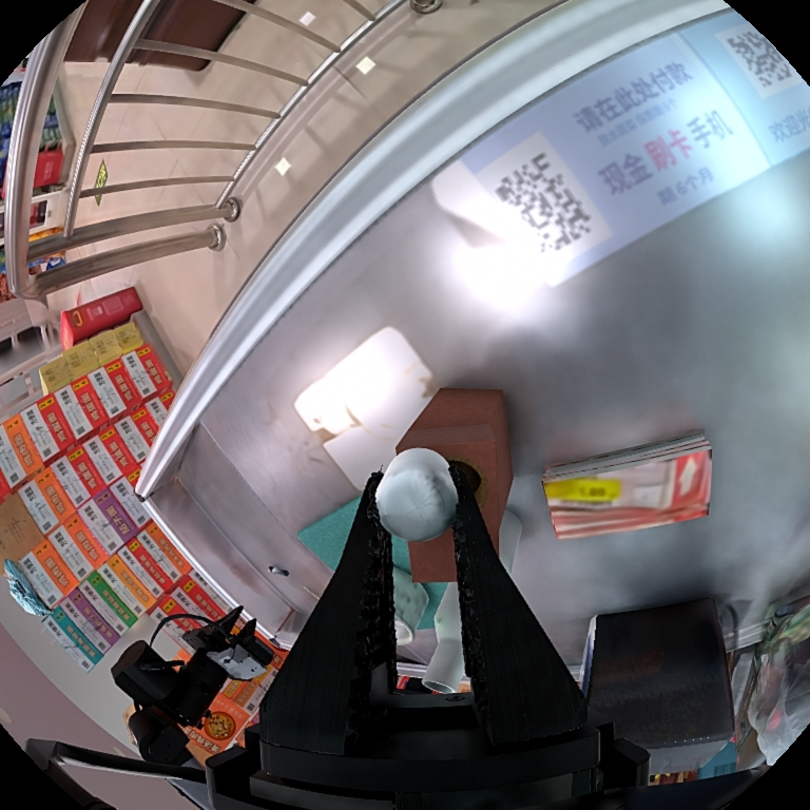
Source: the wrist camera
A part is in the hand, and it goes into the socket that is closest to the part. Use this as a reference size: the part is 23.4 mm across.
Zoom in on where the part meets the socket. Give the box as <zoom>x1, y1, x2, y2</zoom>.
<zoom>310, 350, 520, 560</zoom>
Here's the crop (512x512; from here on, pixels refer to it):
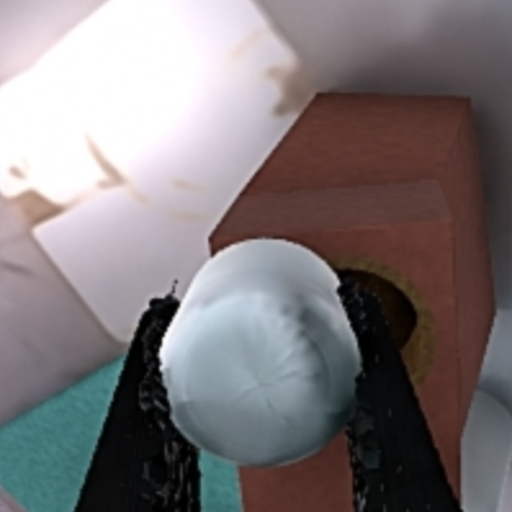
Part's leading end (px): (265, 319)
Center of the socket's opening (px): (345, 342)
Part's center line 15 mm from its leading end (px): (262, 351)
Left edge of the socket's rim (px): (269, 327)
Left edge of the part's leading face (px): (184, 304)
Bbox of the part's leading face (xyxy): [183, 238, 348, 396]
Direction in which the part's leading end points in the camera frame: [0.07, -0.06, 1.00]
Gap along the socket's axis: 18.3 mm
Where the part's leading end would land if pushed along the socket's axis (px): (279, 279)
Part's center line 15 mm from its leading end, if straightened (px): (251, 361)
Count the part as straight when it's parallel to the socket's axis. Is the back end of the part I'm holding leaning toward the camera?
Yes.
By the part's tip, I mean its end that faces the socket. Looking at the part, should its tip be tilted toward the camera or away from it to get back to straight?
toward
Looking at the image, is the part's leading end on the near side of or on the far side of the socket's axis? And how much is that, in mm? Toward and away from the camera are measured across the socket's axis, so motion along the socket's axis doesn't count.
Near side, 8.5 mm
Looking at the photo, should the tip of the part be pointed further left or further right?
It should be pointed further right.
